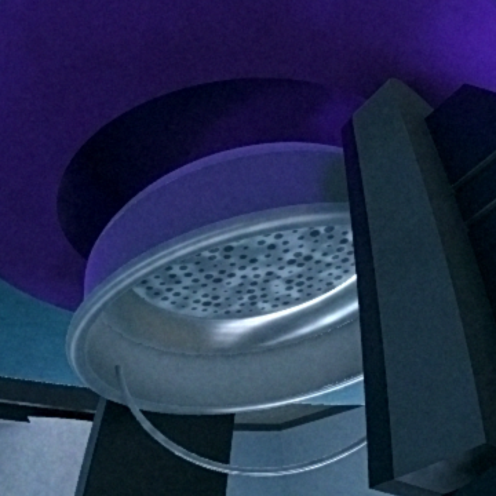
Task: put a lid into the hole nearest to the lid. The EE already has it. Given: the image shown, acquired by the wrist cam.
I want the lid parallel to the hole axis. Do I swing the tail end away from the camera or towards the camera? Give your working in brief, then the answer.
If it were straight, the lid would be seen about 61° from end-on
It's seen about 56° from end-on
Its tail end leans 61 - 56 = 5° towards the camera, so its leading end points away from the camera
Final answer: away

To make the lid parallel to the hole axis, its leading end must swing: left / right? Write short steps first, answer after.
Leading end at [257, 249]
30 mm back along its center line: [306, 463]
If it were straight, that would be at [284, 469]
The difference has a component of 21.6 px right
At about 8.57 px/mm, that's 21.6 / 8.57 = 2.5 mm
Its tail end leans asin(2.5 / 30) = 5° that way, so its leading end points left
Final answer: right

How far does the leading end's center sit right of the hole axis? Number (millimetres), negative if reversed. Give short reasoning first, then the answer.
Leading end at [257, 249], hole at [244, 220]
Gap along the axis ≈ 5.3 mm
Pushed straight in, it lands at [253, 218]
Its miss has a component of 8.8 px right
Scale that way ≈ 6.9 px/mm
Offset = 8.8 / 6.9 = 1.3 mm
Final answer: 1.3

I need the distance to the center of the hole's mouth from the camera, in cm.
7.1 cm

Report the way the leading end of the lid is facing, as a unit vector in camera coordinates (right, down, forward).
[-0.19, -0.85, 0.50]
